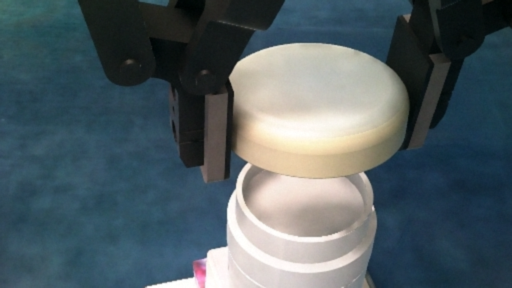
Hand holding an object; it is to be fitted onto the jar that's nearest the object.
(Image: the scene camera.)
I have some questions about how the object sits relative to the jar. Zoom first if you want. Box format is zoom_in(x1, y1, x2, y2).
zoom_in(170, 28, 430, 288)
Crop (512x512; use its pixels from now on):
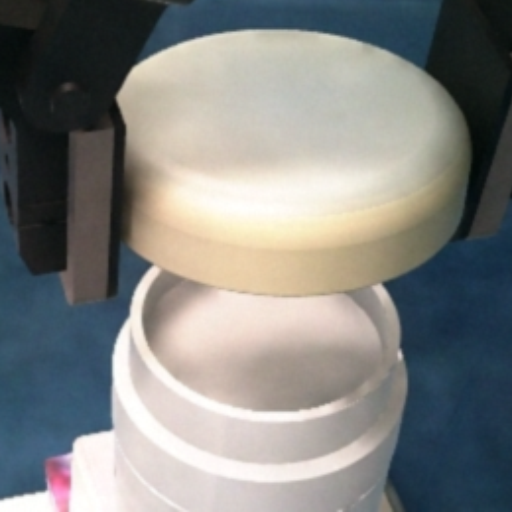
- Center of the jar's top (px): (265, 318)
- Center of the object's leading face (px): (278, 186)
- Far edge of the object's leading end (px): (289, 94)
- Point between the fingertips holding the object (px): (269, 214)
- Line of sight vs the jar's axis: 46 degrees
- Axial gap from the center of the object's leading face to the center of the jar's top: 27.8 mm
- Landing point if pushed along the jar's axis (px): (263, 317)
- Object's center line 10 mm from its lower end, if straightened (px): (284, 133)

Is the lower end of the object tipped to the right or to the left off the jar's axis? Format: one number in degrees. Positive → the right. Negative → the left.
+3

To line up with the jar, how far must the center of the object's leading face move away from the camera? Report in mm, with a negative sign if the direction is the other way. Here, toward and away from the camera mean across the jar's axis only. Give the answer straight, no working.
-0.2

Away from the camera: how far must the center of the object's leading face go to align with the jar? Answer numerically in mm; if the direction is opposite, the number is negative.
-0.2

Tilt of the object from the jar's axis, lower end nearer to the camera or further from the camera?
Nearer

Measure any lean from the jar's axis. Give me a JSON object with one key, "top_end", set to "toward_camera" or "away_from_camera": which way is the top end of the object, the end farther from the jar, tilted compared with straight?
{"top_end": "away_from_camera"}
